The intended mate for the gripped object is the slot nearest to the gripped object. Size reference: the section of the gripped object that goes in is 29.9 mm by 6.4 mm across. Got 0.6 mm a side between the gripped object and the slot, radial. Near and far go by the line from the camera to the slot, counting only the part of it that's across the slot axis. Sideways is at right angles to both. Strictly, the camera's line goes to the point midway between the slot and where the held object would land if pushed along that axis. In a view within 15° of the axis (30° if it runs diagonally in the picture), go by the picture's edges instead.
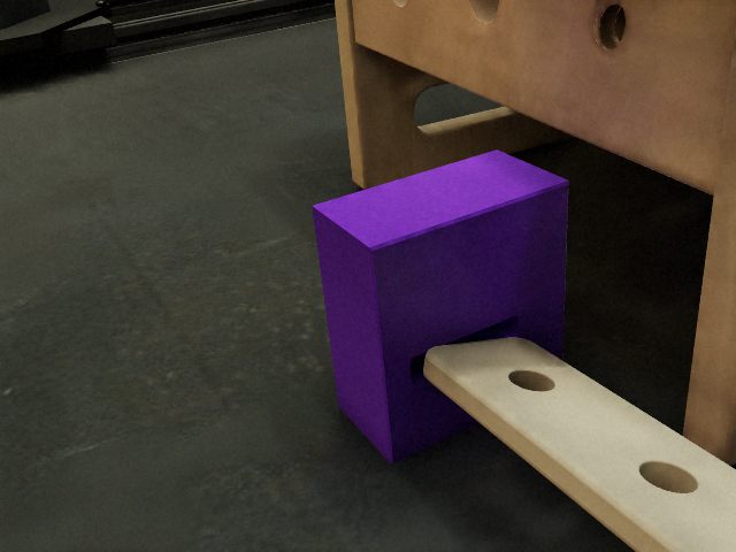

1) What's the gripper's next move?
Tilt the gripped object's rear end 2° further from the camera, pivoting on its leading end. Turn it 15° anticlockwise, as seen from its rear end. Then guide it straight in.

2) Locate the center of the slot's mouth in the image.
(466, 349)

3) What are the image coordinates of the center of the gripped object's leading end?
(468, 352)

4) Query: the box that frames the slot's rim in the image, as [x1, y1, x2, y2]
[409, 314, 519, 385]

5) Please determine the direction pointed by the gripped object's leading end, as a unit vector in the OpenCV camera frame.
[-0.48, -0.34, 0.81]

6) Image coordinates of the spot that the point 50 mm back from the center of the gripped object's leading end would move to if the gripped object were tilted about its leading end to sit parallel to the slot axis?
(625, 474)

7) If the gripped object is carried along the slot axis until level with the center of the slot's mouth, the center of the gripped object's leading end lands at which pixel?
(466, 350)

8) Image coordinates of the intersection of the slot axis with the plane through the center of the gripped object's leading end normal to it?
(468, 351)
